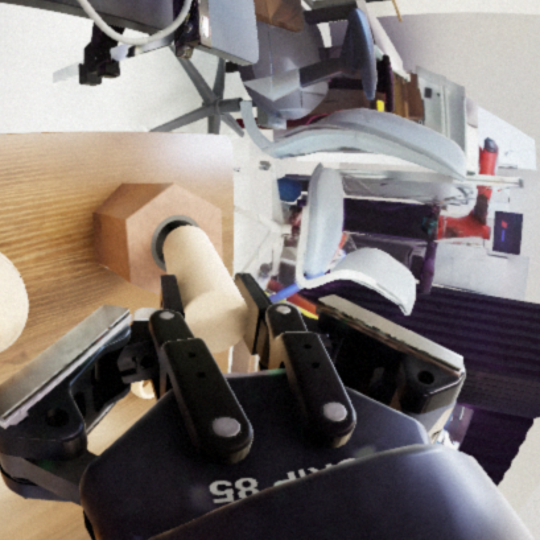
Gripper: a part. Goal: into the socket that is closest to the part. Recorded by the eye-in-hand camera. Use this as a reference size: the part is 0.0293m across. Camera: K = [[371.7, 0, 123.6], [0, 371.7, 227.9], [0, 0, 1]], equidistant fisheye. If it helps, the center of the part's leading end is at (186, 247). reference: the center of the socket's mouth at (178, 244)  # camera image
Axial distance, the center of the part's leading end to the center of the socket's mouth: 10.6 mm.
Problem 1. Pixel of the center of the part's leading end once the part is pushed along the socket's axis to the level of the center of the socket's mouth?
(178, 245)
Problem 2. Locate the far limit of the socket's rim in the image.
(198, 250)
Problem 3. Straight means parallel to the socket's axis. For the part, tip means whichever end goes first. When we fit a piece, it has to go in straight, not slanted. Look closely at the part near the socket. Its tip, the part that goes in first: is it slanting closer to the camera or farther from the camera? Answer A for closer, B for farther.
B
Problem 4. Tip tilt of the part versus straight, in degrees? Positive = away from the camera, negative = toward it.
+17°
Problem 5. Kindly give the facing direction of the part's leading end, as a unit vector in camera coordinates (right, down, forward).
[0.03, -0.29, 0.96]
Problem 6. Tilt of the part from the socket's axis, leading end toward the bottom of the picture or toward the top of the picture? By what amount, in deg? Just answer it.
16° up
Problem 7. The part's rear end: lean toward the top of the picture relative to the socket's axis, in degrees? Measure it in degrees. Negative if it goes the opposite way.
-16
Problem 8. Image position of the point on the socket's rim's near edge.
(157, 237)
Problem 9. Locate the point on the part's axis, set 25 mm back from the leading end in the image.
(192, 263)
